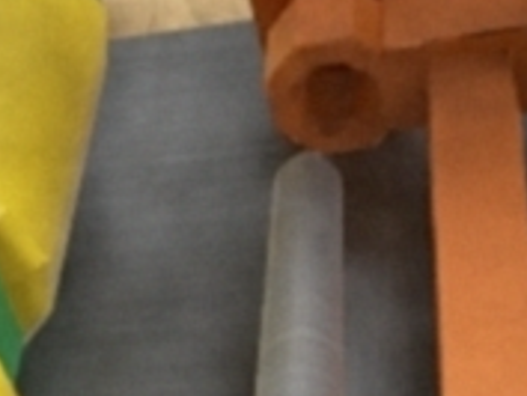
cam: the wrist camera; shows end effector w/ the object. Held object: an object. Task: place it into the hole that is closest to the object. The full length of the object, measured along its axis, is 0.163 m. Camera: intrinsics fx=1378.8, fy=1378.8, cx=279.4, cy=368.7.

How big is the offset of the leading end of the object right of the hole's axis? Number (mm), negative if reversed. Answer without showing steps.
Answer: -2.2
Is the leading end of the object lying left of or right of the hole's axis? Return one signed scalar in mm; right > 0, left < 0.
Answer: -2.2
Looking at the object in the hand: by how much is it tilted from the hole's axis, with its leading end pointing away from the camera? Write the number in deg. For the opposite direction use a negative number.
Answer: 14.5
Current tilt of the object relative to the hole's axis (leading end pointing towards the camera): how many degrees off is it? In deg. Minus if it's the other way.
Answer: -14.5
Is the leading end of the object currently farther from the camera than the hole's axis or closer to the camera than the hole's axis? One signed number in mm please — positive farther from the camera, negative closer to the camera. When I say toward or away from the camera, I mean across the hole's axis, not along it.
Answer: 0.3
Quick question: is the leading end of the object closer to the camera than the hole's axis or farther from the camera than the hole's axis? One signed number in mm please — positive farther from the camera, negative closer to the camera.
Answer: 0.3
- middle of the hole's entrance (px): (335, 98)
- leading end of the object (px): (309, 162)
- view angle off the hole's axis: 36.3°
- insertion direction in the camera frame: [0.04, -0.74, 0.68]
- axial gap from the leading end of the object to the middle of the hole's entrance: 9.4 mm
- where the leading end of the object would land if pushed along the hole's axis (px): (311, 100)
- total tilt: 14.5°
